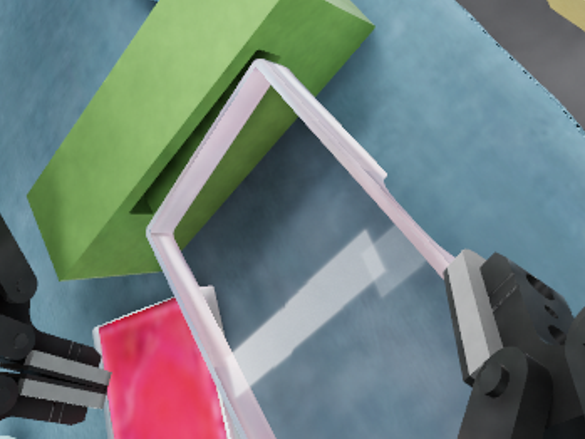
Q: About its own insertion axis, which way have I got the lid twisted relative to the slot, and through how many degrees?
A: Counterclockwise, through 1.8 degrees.
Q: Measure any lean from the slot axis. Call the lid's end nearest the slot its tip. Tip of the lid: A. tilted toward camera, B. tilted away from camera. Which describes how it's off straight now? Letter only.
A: B
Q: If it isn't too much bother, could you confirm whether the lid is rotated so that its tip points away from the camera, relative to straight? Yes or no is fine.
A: Yes
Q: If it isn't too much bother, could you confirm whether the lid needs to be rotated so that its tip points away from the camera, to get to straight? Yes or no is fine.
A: No
